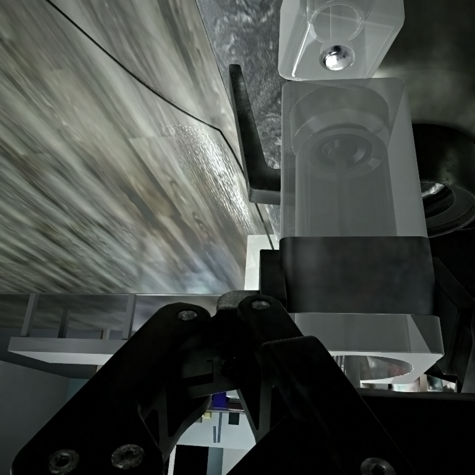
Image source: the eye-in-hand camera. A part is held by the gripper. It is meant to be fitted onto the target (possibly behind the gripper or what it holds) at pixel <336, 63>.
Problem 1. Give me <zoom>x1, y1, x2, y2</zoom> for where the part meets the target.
<zoom>240, 10, 460, 230</zoom>
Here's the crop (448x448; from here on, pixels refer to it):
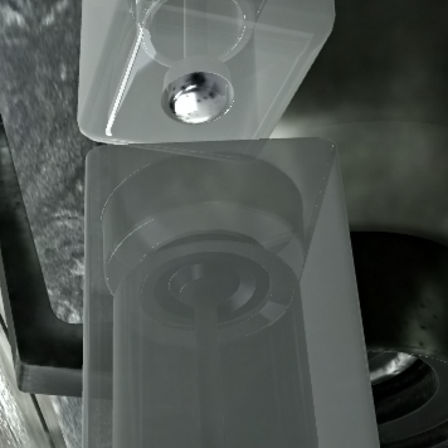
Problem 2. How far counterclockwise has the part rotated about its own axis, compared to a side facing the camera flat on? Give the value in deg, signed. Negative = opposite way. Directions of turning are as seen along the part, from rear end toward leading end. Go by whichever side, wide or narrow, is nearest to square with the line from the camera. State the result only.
-7
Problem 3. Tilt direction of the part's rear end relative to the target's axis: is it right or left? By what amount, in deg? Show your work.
Leading end at (200, 222)
30 mm back along its center line: (207, 342)
If it were straight, that would be at (202, 347)
The difference has a component of 4.6 px right
At about 5.22 px/mm, that's 4.6 / 5.22 = 0.9 mm
Its rear end leans asin(0.9 / 30) = 2° that way, so its leading end points left
So: right, 2°
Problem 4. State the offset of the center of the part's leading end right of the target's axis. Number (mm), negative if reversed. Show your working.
Leading end at (200, 222), target at (197, 109)
Gap along the axis ≈ 34.2 mm
Pushed straight on, it lands at (198, 94)
Its miss has a component of 1.2 px right
Scale that way ≈ 4.57 px/mm
Offset = 1.2 / 4.57 = 0.3 mm
So: 0.3
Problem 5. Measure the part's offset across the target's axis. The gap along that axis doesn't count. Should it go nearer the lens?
No
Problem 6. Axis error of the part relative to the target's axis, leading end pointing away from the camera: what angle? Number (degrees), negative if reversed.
4
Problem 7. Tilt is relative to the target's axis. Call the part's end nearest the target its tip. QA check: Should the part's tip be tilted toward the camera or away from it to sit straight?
The tip should be tilted 4° toward the camera.
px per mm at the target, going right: 4.5
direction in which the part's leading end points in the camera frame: [0.05, -0.89, 0.45]
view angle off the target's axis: 48°
